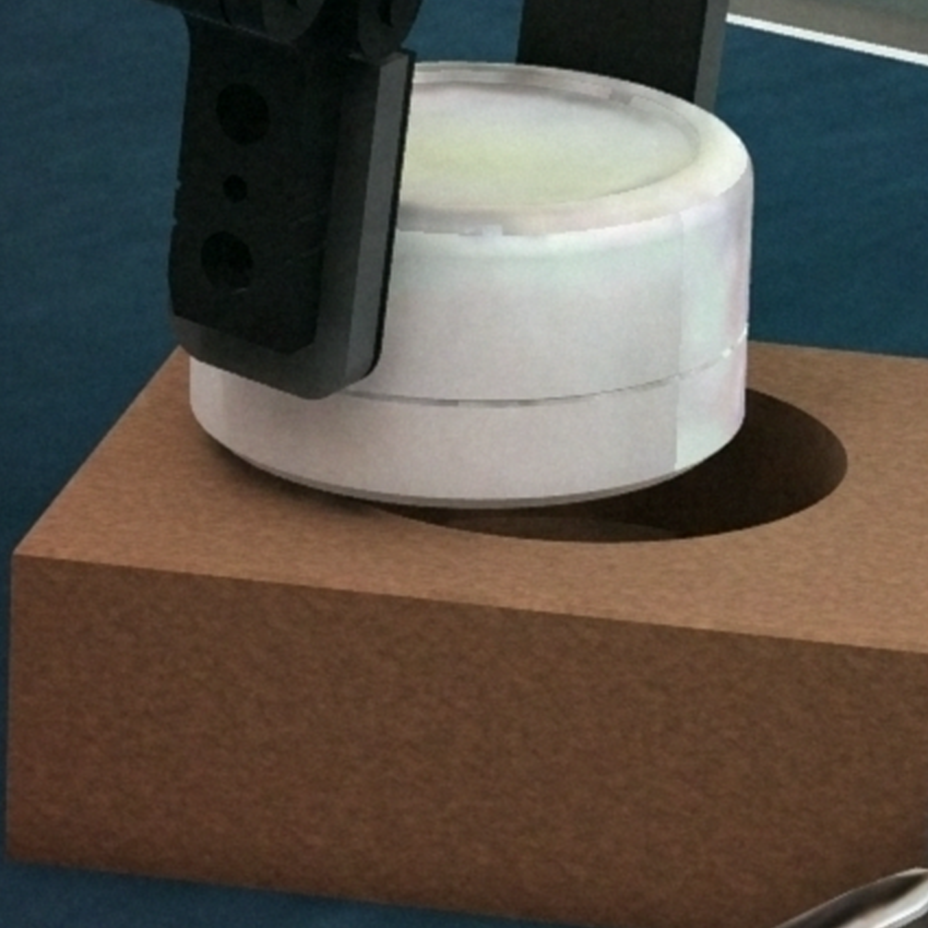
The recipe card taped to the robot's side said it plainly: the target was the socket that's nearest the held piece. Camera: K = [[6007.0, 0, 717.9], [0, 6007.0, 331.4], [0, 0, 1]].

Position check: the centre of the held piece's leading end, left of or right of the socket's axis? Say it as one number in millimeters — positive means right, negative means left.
-11.0

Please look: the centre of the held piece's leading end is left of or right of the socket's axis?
Left

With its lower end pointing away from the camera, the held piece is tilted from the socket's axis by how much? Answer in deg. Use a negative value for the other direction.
+1.2

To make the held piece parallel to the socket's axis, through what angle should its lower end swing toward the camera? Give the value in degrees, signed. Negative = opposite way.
+1.2

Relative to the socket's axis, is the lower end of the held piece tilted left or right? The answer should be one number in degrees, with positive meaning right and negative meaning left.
+1.1

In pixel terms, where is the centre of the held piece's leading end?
(467, 415)

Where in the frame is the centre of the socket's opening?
(568, 445)

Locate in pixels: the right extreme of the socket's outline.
(847, 459)

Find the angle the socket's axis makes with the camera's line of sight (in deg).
70.9 deg

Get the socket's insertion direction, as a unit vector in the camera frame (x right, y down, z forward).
[-0.06, 0.95, 0.31]

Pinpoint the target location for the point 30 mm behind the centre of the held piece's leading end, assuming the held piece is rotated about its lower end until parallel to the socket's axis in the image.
(479, 148)

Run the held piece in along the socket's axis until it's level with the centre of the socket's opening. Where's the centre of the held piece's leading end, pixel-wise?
(466, 434)
